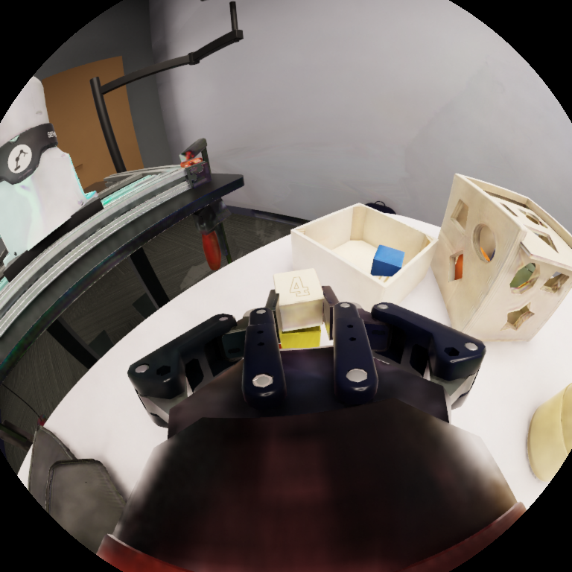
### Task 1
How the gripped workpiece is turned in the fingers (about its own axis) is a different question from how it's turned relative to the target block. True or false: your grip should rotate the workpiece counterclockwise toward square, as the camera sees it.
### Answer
False
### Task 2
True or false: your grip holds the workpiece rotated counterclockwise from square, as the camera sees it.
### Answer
True
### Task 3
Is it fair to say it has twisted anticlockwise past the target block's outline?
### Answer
Yes
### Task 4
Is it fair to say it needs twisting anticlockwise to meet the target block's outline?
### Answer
No
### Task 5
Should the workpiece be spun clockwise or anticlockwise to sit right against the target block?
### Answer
clockwise
